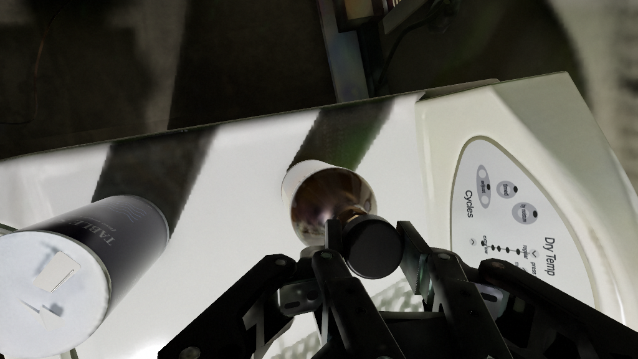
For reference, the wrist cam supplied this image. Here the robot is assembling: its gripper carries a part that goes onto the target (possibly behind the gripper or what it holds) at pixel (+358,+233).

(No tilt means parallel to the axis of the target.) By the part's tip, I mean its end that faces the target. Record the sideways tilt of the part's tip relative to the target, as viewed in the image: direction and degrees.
Right, 10°
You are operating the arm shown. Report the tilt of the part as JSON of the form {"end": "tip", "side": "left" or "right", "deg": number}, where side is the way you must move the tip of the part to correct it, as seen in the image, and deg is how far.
{"end": "tip", "side": "left", "deg": 10}
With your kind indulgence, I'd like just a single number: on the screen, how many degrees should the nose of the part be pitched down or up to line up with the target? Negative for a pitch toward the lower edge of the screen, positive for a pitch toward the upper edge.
+4°
